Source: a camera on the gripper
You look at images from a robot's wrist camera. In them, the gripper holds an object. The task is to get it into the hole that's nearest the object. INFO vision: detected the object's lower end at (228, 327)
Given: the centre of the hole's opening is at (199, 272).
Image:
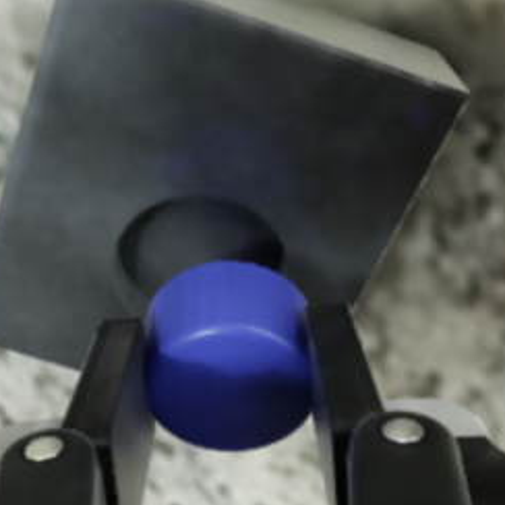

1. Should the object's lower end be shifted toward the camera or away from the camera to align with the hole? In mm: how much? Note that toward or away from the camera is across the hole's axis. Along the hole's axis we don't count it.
toward, 1.9 mm
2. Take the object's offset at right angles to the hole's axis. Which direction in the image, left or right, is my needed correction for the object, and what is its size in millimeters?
Left, 5.9 mm
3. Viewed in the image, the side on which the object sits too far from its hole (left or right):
Right
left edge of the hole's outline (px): (111, 270)
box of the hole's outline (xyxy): [111, 195, 287, 343]
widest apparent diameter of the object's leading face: 167 px
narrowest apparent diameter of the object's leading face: 126 px
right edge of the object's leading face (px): (313, 329)
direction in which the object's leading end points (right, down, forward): [0.05, -0.50, 0.86]
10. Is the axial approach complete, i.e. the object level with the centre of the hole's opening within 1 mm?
no
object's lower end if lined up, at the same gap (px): (197, 318)
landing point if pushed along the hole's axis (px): (228, 281)
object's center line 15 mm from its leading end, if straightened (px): (229, 382)
